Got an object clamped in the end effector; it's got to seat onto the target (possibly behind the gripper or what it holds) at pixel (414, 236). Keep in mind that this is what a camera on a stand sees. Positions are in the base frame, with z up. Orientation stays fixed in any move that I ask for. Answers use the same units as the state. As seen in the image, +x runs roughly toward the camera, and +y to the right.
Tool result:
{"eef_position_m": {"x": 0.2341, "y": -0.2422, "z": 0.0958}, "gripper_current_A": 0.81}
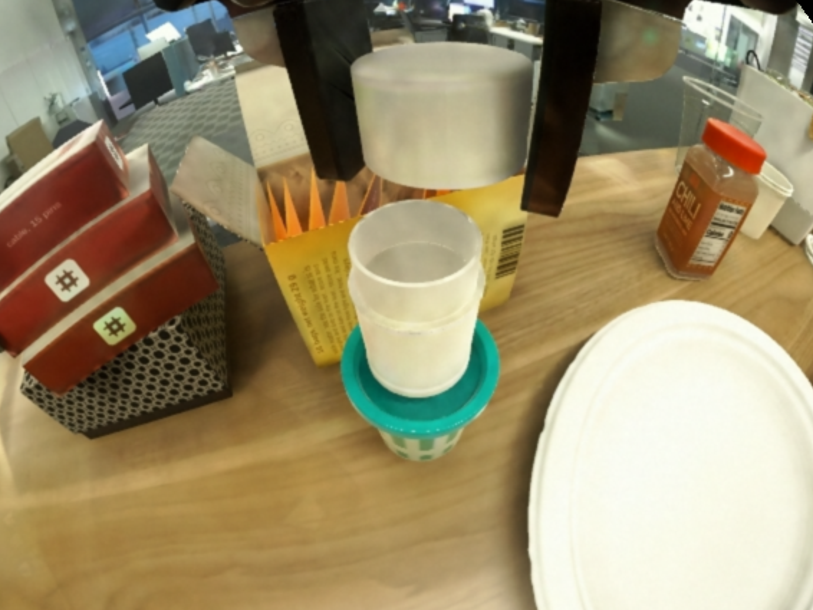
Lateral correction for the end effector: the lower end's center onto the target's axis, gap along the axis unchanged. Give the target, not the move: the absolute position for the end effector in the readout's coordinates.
{"x": 0.2391, "y": -0.2499, "z": 0.0958}
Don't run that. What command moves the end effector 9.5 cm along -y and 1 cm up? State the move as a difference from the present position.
{"x": 0.0000, "y": -0.0950, "z": 0.0100}
